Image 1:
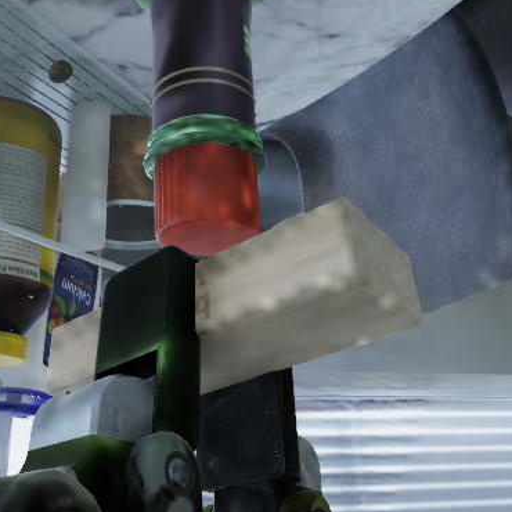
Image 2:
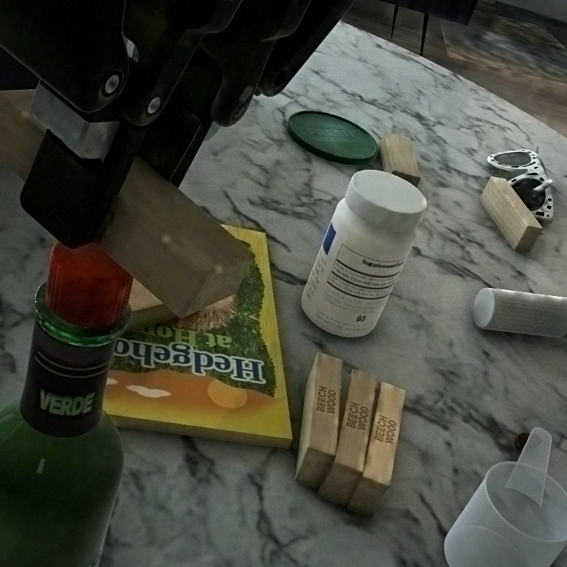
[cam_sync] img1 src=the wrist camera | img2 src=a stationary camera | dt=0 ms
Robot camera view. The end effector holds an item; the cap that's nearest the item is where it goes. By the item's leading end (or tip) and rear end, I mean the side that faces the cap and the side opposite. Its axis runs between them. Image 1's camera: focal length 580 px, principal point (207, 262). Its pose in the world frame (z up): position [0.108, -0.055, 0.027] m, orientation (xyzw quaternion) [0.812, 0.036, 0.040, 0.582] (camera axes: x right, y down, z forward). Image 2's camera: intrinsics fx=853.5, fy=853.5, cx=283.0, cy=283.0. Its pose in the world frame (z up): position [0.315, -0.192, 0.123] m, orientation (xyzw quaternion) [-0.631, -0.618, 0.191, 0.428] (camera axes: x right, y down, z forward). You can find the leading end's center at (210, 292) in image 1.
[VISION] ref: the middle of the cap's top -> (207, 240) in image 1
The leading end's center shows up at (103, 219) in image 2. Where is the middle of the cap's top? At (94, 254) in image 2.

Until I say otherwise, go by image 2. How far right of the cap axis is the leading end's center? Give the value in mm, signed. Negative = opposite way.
0.4
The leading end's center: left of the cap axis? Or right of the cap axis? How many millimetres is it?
right, 0.4 mm
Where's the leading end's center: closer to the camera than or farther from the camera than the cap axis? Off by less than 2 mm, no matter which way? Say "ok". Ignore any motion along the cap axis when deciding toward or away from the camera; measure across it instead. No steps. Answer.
ok
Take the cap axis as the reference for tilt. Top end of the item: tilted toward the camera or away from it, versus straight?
Away
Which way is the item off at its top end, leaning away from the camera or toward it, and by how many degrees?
Away from the camera, 3°
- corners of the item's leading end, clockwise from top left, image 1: (50, 327), (338, 186), (406, 250), (131, 357)
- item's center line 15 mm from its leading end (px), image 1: (212, 360)
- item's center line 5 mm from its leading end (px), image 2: (110, 205)
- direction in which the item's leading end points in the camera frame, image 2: [-0.49, 0.74, 0.46]
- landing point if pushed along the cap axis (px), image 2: (96, 255)
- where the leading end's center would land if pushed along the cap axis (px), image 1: (208, 239)
